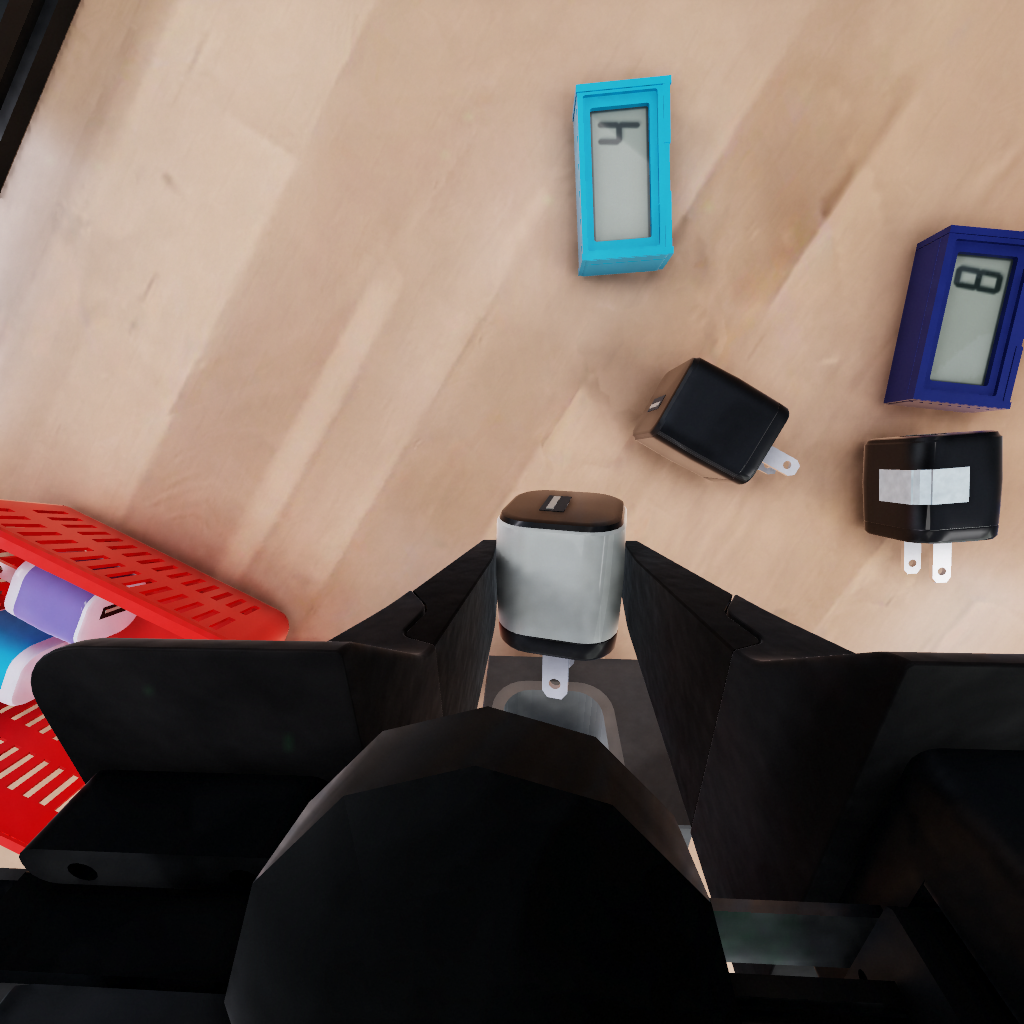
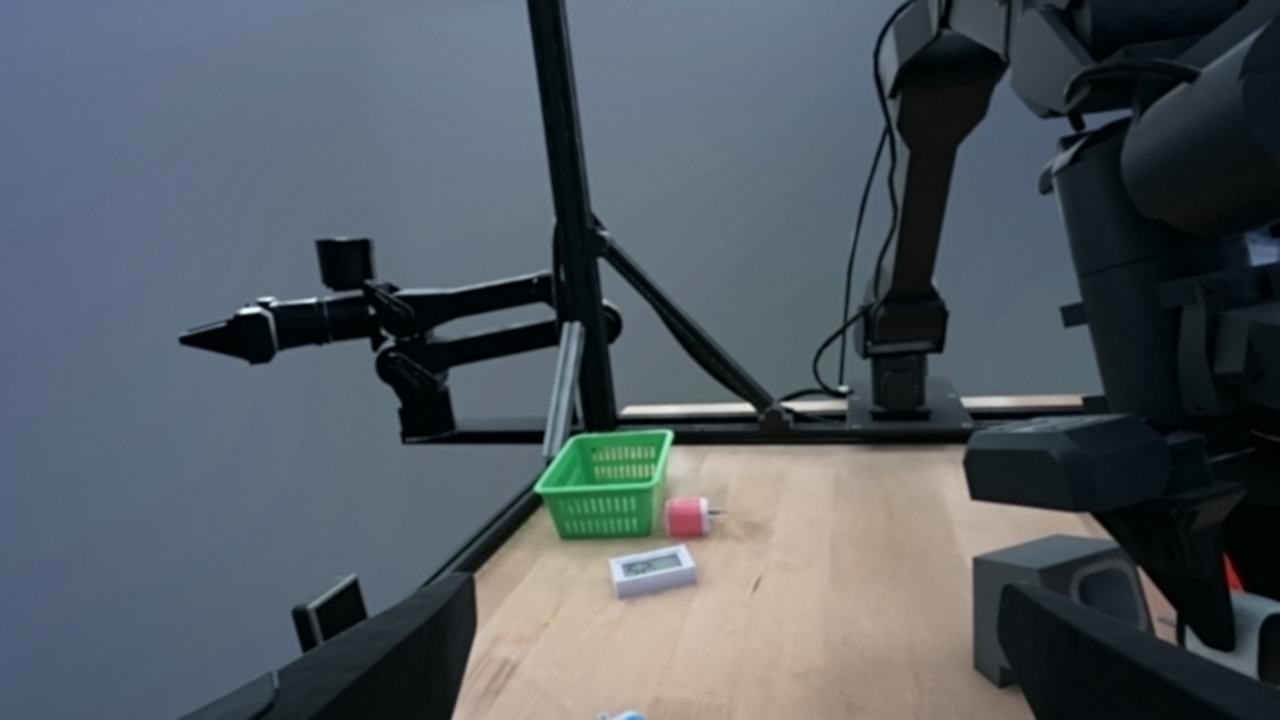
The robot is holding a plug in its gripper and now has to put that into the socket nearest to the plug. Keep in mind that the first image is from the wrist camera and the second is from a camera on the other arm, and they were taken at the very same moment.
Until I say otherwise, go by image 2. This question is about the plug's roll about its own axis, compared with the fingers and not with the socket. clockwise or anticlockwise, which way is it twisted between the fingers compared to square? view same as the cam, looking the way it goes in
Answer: clockwise
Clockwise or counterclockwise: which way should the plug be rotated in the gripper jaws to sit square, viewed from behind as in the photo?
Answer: Counterclockwise
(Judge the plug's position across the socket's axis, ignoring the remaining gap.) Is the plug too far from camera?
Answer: No
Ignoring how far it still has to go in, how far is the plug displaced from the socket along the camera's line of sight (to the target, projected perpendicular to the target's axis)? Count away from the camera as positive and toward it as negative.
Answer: -2.2 mm
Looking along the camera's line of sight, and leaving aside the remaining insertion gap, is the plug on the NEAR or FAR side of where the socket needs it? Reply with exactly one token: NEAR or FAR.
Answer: NEAR
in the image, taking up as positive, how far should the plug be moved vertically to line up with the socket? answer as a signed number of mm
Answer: -5.1 mm
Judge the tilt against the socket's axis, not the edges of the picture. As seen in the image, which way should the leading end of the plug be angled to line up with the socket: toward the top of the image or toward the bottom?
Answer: bottom
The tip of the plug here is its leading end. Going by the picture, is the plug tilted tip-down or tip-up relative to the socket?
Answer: tip-up
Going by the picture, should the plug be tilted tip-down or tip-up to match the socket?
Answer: tip-down
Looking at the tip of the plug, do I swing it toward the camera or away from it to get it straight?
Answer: Away
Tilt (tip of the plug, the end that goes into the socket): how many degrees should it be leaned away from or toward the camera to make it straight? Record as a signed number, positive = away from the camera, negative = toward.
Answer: 4.1°
